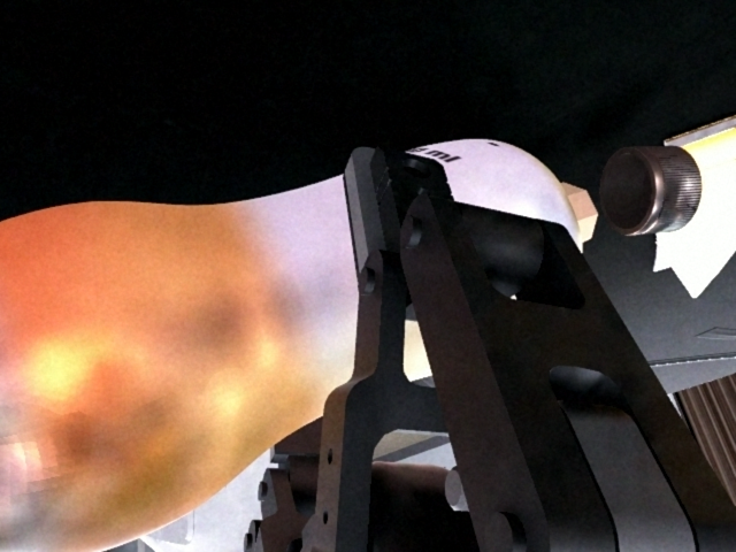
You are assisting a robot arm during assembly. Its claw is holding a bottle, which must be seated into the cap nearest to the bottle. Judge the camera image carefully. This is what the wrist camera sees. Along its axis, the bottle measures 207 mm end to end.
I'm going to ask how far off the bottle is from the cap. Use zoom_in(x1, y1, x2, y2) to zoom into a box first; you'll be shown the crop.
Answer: zoom_in(490, 100, 700, 310)
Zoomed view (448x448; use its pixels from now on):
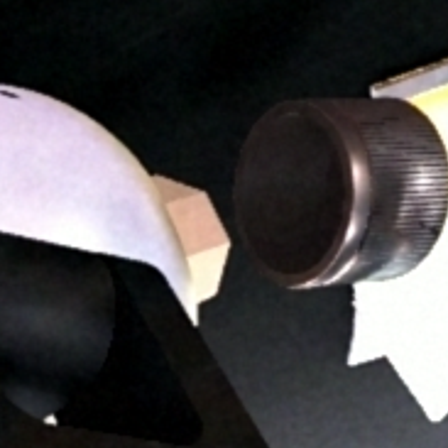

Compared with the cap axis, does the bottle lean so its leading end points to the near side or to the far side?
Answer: far side

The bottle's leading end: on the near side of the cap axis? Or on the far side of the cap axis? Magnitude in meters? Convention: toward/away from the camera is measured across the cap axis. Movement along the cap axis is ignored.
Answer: far side, 0.0196 m

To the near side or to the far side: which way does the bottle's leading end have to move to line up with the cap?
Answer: near side

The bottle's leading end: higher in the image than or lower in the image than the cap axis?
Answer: lower

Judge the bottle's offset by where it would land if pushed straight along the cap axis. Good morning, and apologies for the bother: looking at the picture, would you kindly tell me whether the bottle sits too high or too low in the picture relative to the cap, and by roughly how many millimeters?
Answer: Too low, by 7.7 mm

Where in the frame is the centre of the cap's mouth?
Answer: [290, 194]

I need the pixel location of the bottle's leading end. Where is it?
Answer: [164, 245]

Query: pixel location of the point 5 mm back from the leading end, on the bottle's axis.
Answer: [149, 250]

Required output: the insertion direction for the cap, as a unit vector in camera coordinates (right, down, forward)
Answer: [0.97, -0.07, 0.24]

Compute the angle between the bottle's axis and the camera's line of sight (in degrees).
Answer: 33°

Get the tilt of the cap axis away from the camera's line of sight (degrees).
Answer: 54°

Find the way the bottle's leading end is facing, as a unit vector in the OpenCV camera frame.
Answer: [0.75, -0.23, 0.62]

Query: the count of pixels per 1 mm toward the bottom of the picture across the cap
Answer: 6.1

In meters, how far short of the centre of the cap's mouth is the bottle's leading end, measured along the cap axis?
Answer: 0.0112 m

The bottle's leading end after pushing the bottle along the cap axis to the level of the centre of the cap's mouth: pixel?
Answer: [220, 242]

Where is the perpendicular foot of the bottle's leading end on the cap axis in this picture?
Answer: [230, 197]
